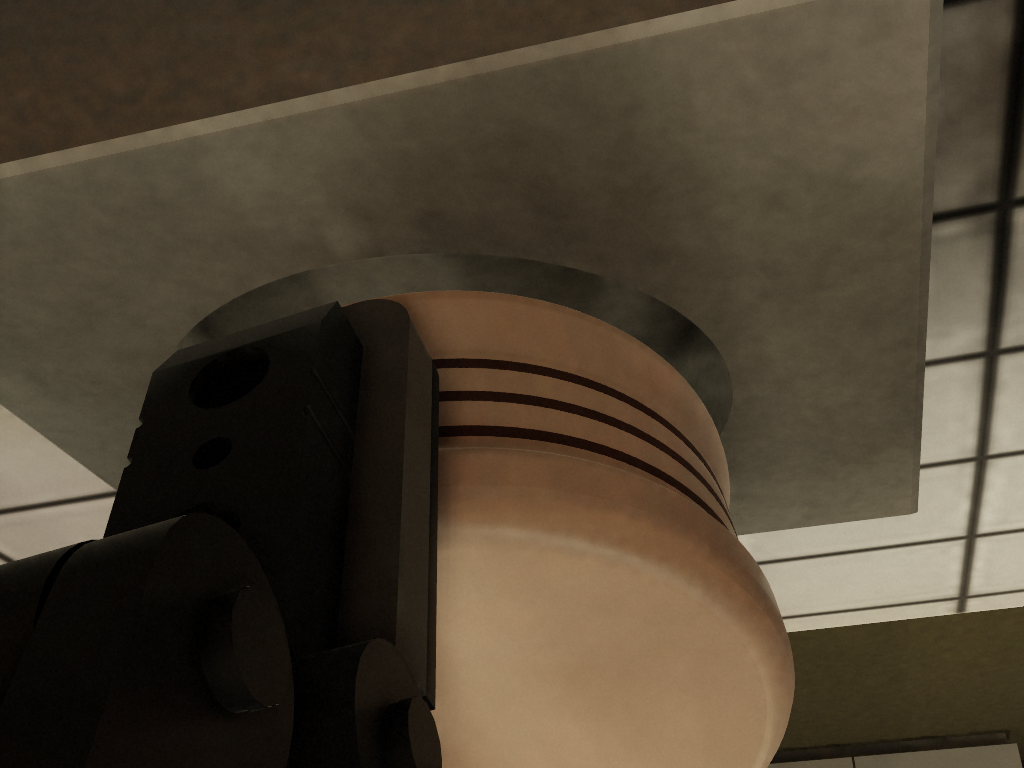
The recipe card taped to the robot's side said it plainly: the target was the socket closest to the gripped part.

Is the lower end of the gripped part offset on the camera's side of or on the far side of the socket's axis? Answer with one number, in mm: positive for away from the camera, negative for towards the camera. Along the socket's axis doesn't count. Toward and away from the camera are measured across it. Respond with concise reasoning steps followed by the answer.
Leading end at [443, 523], socket at [450, 421]
Gap along the axis ≈ 13.0 mm
Pushed straight in, it lands at [444, 422]
Its miss has a component of 1.0 px away from the camera
Scale that way ≈ 4.02 px/mm
Offset = 1.0 / 4.02 = 0.2 mm
Final answer: 0.2
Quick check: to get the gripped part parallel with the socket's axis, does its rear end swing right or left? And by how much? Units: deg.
3° left
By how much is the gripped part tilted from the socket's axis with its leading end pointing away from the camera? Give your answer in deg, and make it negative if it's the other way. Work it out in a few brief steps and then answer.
If it were straight, the gripped part would be seen about 66° from end-on
It's seen about 46° from end-on
Its rear end leans 66 - 46 = 20° towards the camera, so its leading end points away from the camera
Final answer: 20
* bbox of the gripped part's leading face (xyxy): [148, 287, 723, 695]
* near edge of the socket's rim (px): [452, 253]
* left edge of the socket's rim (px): [167, 419]
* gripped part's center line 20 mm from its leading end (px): [453, 667]
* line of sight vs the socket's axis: 61°
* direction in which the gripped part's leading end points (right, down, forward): [-0.10, -0.63, 0.77]
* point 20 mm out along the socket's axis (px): [449, 580]
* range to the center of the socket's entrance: 14.0 cm
